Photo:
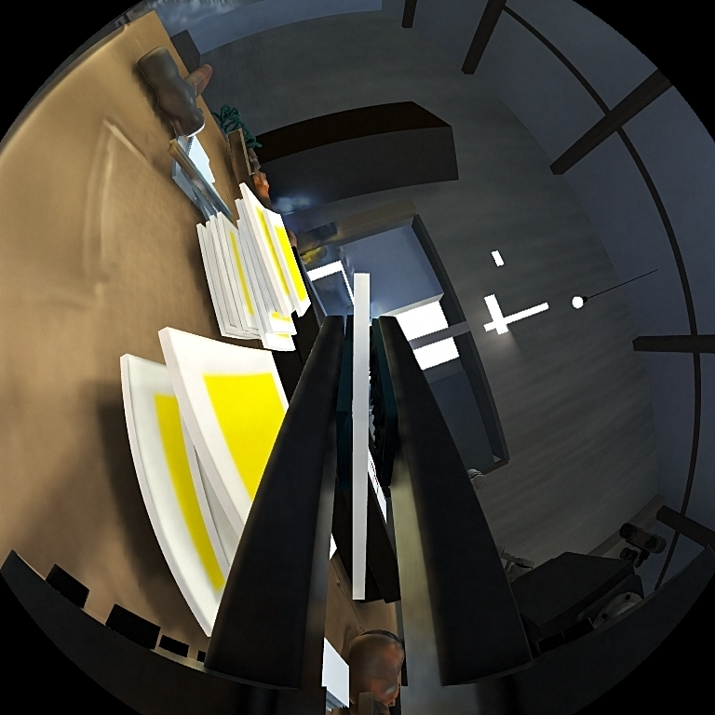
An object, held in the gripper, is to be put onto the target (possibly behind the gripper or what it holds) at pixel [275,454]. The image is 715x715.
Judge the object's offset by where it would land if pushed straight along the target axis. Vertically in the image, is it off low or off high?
High
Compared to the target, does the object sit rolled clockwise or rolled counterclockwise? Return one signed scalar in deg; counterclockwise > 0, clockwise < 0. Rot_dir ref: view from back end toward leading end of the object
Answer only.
+2
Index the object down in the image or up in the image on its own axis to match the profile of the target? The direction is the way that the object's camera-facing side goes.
up
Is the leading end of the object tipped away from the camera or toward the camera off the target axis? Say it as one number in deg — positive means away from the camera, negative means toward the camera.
-5
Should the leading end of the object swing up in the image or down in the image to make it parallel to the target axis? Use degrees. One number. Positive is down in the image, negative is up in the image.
+19
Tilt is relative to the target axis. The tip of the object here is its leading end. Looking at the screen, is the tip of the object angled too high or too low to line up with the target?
Too high
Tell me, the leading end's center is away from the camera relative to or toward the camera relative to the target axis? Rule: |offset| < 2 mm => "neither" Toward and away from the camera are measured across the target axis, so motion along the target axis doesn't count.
neither
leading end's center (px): (354, 429)
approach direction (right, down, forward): [-0.95, 0.32, 0.00]
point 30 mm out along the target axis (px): (336, 436)
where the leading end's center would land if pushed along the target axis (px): (273, 453)
